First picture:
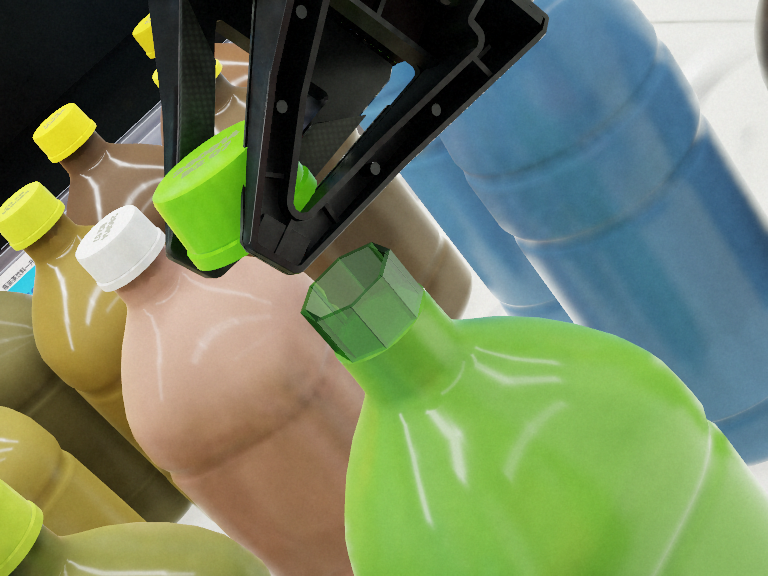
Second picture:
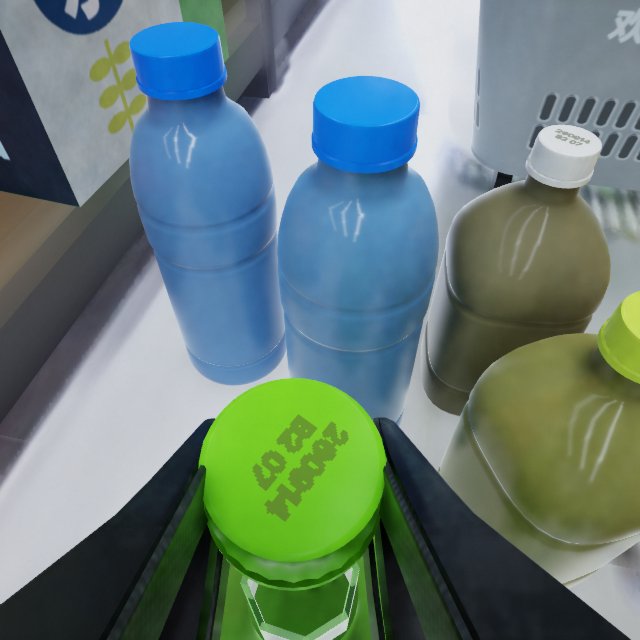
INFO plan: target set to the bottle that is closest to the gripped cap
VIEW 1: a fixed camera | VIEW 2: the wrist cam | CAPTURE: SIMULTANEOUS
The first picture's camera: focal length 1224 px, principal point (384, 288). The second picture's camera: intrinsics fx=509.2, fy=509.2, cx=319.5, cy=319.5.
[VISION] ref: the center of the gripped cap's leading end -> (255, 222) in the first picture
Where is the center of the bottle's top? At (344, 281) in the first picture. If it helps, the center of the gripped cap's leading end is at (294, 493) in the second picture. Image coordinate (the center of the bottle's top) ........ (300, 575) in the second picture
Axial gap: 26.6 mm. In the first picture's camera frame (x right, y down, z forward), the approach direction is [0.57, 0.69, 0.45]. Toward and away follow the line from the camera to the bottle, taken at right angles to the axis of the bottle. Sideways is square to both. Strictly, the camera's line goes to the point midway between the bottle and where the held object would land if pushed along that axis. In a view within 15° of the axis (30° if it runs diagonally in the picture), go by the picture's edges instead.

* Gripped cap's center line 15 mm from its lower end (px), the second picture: (293, 465)
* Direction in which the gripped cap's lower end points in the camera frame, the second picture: [-0.03, 0.58, 0.82]
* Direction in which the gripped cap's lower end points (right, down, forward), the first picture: [0.54, 0.75, 0.38]
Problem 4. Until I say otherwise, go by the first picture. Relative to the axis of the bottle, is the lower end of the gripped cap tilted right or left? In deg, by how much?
Left, 3.7 deg
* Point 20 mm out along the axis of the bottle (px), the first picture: (292, 219)
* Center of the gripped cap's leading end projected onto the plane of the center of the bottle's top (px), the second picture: (299, 539)
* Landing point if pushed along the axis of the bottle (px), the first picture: (327, 304)
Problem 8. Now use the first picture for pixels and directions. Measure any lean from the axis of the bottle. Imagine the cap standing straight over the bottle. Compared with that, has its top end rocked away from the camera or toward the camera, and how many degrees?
Away from the camera, 4.2 degrees.
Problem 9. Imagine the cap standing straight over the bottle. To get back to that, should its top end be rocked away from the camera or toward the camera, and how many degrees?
Toward the camera, 4.2 degrees.
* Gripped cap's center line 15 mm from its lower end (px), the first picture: (215, 168)
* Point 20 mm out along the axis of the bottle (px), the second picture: (296, 546)
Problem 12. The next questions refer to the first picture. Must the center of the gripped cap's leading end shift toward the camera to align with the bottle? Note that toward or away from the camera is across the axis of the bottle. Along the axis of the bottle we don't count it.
No
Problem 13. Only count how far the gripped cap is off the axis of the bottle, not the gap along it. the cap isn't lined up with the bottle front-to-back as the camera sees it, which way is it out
forward, toward the camera
